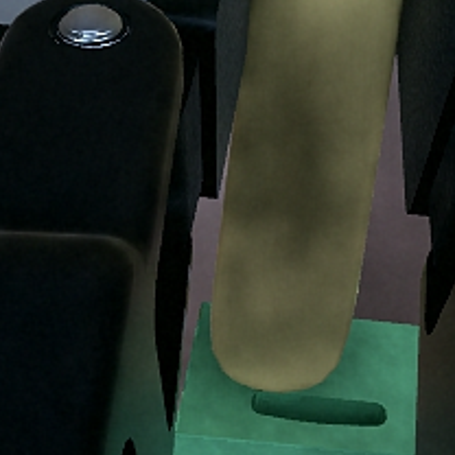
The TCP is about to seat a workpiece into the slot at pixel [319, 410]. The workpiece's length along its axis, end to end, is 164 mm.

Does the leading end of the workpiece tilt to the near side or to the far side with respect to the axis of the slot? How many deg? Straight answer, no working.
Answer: 6° to the near side

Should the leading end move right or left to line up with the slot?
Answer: Right

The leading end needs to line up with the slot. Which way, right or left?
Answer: Right

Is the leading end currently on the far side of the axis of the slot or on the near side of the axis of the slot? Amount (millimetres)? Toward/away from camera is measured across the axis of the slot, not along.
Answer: 2 mm to the far side

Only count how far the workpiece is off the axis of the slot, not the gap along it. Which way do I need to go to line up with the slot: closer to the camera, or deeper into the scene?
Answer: Closer to the camera.
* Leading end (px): (271, 387)
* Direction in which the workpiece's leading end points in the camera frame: [-0.15, 0.81, 0.57]
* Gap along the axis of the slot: 1 mm
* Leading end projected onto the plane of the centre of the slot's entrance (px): (270, 390)
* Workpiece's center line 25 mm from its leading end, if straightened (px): (285, 296)
